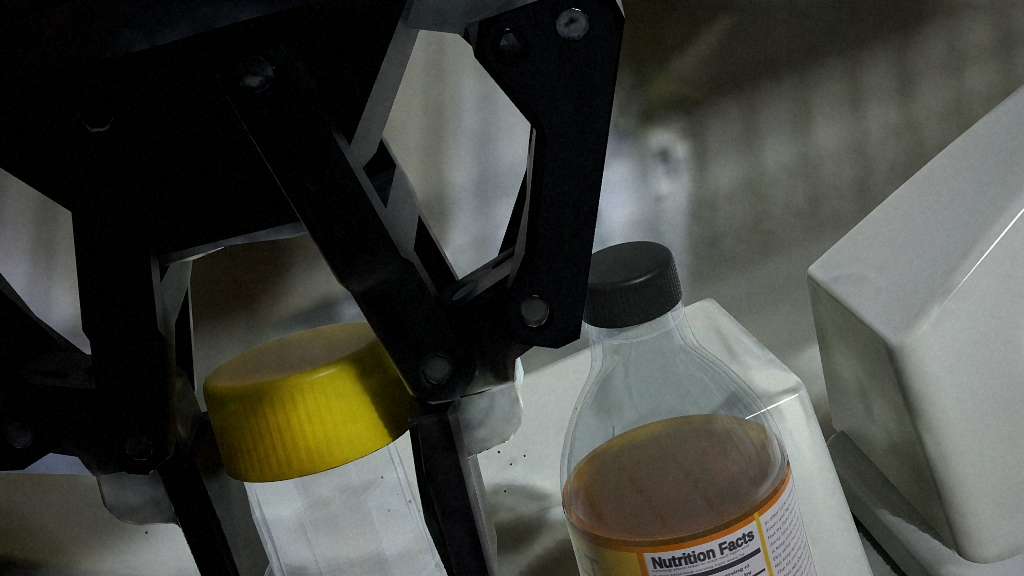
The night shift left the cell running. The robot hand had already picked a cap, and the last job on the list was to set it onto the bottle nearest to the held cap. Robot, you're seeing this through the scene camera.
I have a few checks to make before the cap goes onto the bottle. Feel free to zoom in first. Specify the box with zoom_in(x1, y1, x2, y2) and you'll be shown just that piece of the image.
zoom_in(220, 260, 520, 560)
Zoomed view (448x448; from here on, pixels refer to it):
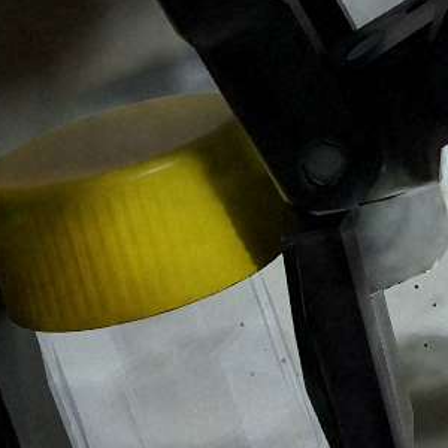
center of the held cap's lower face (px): (152, 271)
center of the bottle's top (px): (154, 319)
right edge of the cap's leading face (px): (293, 227)
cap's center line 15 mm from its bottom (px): (116, 153)
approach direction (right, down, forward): [0.25, 0.88, 0.40]
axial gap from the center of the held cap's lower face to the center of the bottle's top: 0.0043 m
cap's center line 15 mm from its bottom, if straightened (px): (114, 161)
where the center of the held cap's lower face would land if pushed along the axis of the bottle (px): (163, 302)
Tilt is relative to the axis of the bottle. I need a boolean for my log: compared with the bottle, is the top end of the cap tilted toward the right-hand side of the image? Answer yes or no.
yes
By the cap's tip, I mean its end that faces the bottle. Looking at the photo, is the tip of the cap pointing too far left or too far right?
It's pointing too far left.
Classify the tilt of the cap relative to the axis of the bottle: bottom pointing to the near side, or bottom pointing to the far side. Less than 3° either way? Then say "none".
near side
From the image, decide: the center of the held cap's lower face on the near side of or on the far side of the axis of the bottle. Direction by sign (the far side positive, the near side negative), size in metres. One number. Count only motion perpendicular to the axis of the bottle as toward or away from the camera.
0.0034
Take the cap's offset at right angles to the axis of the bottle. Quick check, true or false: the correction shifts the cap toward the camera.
True
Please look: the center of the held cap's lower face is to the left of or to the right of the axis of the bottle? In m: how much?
right, 0.0016 m
